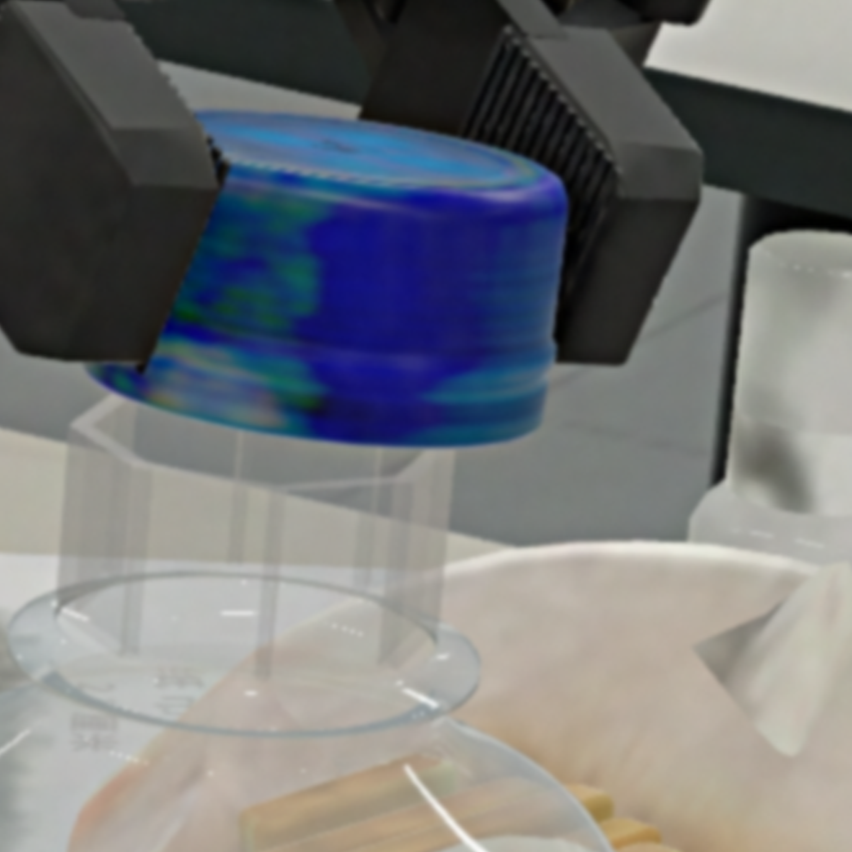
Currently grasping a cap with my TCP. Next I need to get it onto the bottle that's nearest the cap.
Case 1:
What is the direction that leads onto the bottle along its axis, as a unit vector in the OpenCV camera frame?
[-0.10, 0.97, 0.24]
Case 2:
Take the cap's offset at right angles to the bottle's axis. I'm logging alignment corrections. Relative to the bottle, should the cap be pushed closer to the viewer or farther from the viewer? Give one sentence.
It should be pushed farther from the viewer.
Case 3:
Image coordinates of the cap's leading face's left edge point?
x=79, y=366
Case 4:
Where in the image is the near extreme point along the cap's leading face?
x=309, y=442
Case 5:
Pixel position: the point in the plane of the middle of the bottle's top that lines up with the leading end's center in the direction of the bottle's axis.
x=307, y=448
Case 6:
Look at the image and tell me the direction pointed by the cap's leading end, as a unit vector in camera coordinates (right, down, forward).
[-0.14, 0.98, 0.15]
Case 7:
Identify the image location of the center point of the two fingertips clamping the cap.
x=396, y=282
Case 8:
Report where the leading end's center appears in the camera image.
x=311, y=396
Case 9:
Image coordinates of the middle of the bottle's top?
x=263, y=434
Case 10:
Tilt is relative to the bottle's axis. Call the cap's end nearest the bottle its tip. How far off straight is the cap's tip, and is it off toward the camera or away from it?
5°, toward the camera
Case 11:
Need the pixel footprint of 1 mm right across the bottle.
14.8
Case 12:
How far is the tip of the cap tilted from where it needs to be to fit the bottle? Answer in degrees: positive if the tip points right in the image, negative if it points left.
-3°
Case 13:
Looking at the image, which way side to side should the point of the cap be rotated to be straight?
Right
